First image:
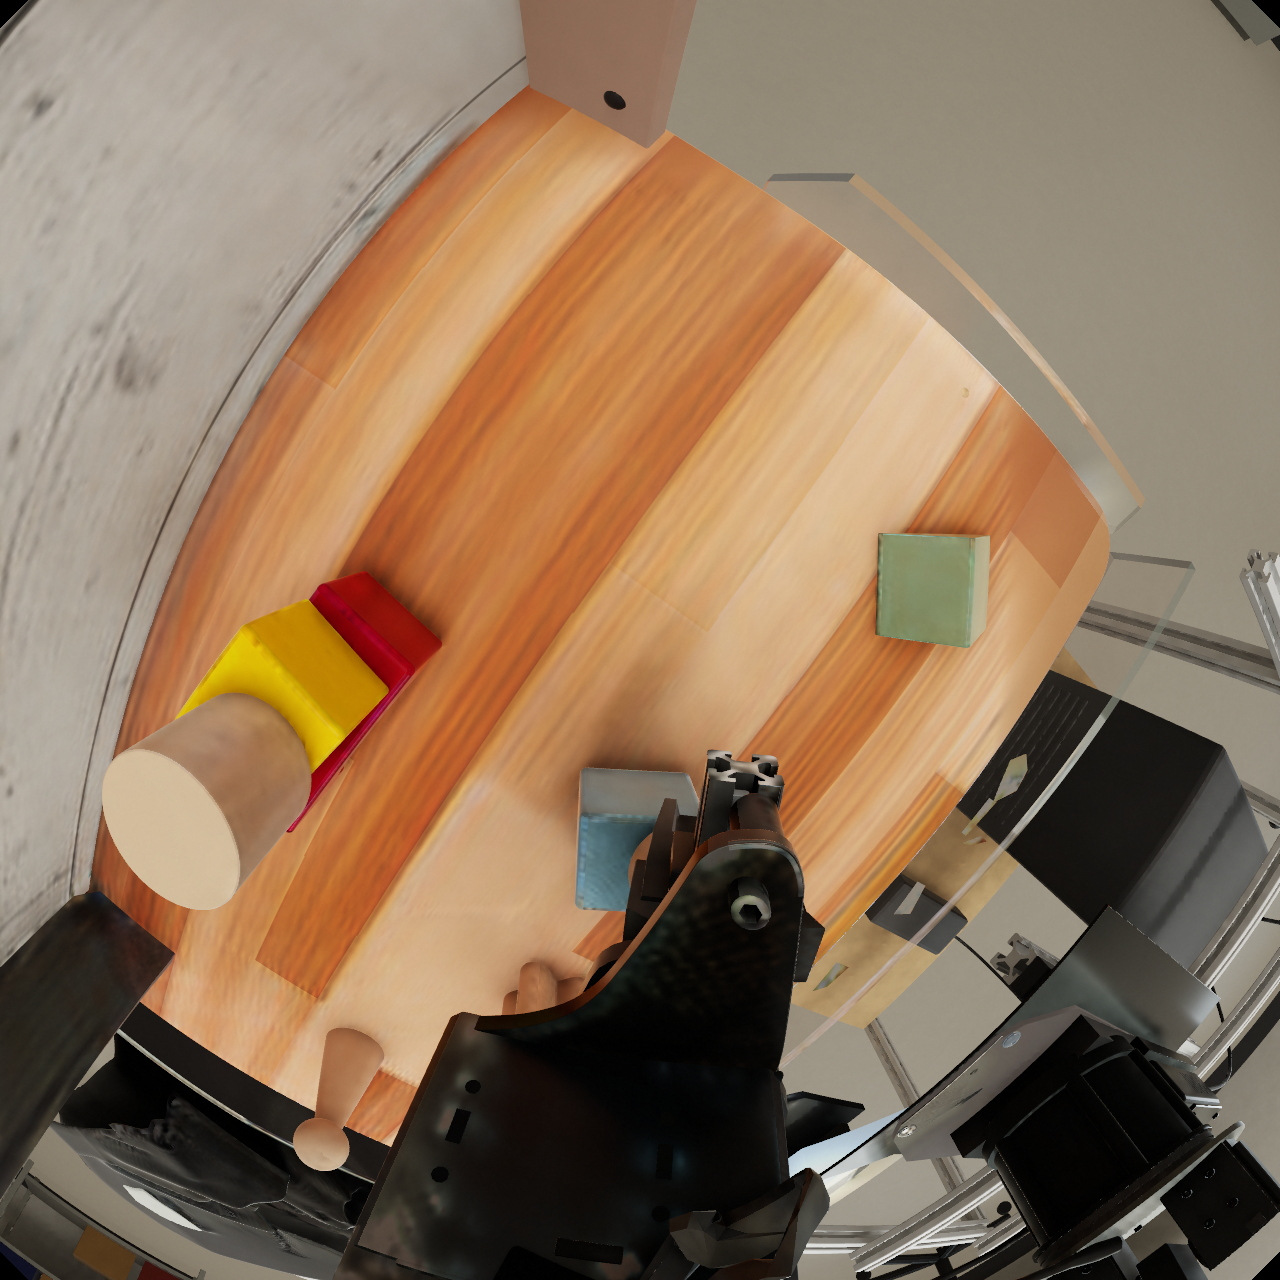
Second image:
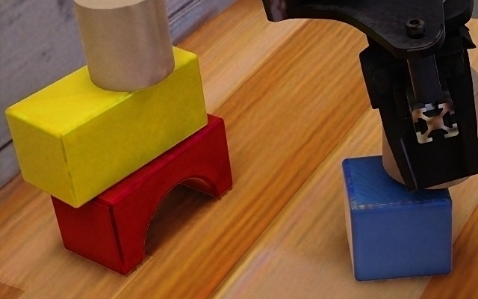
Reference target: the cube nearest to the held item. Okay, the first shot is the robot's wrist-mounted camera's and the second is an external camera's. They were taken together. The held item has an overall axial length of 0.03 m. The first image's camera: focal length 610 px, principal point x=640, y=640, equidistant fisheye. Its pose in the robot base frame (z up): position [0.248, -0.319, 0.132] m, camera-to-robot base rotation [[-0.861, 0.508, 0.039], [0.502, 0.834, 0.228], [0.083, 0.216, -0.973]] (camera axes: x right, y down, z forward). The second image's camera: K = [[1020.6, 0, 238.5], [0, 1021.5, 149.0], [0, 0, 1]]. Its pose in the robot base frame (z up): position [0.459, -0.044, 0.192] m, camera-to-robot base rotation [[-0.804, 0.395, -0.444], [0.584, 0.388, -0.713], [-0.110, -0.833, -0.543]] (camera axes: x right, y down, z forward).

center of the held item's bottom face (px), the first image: x=688, y=868
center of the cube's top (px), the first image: x=640, y=869
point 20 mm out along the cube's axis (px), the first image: x=647, y=919
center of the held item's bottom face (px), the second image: x=429, y=162
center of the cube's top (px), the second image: x=394, y=177
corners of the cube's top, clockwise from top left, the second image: x=341, y=156, x=435, y=147, x=452, y=199, x=351, y=209
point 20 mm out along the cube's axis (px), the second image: x=393, y=123
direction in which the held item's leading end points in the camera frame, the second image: [0.09, 0.82, 0.56]
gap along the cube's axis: 2.8 mm
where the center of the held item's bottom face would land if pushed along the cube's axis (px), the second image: x=429, y=169
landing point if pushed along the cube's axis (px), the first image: x=686, y=862
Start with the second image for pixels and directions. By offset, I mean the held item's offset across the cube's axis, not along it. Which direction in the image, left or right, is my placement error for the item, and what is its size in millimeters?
Right, 10.7 mm
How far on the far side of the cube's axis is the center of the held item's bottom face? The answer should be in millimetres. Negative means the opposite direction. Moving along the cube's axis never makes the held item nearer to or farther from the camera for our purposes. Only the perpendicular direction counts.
3.9
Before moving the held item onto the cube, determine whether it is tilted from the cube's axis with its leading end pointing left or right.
left
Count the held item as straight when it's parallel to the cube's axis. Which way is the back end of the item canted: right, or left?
It's canted right.
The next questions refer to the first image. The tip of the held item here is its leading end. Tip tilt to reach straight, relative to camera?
2° away from the camera.
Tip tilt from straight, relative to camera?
2° toward the camera.
